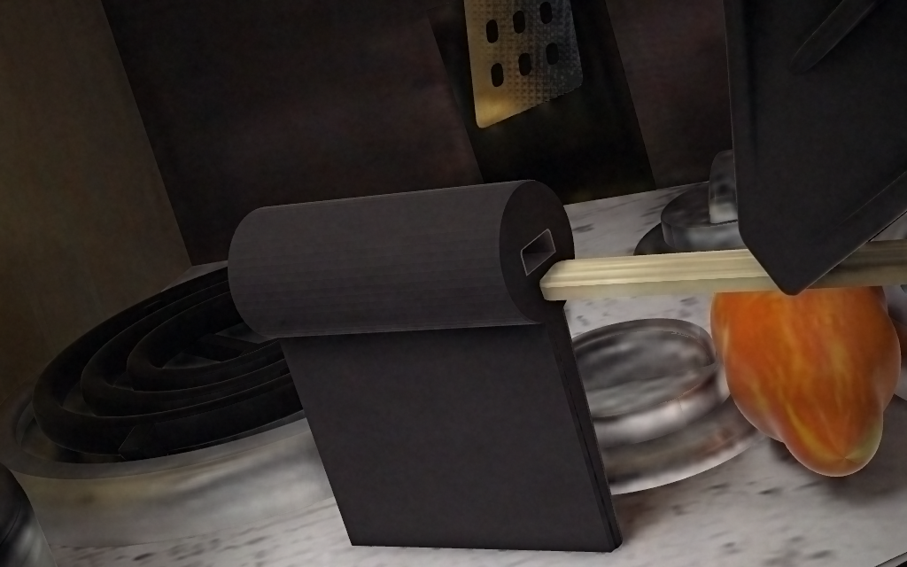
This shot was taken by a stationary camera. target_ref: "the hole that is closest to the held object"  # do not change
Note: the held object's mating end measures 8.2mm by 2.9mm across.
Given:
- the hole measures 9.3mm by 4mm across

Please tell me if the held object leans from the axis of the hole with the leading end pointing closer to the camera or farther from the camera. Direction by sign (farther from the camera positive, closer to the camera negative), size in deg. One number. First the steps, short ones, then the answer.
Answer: If it were straight, the held object would be seen about 58° from end-on
It's seen about 58° from end-on
Its rear end leans 58 - 58 = 0°
Answer: 0
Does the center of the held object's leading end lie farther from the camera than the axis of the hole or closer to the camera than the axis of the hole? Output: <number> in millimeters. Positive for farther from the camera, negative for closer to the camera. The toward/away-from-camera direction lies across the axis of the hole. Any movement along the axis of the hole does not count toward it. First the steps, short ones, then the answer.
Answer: Leading end at (549, 279), hole at (538, 251)
Gap along the axis ≈ 0.7 mm
Pushed straight in, it lands at (546, 280)
Its miss has a component of 5.9 px farther from the camera
Scale that way ≈ 3.31 px/mm
Offset = 5.9 / 3.31 = 1.8 mm
Answer: 1.8
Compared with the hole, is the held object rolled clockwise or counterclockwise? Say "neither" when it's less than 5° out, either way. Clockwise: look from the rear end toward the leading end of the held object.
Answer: counterclockwise
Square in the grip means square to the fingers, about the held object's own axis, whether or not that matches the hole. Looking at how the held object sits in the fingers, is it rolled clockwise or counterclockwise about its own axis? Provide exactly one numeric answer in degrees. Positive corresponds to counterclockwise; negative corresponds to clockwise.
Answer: 8
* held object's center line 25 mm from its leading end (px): (688, 272)
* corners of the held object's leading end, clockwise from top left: (557, 259), (563, 274), (541, 300), (535, 285)
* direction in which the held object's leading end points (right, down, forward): [-0.81, 0.05, 0.58]
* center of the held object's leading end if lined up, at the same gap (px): (541, 251)
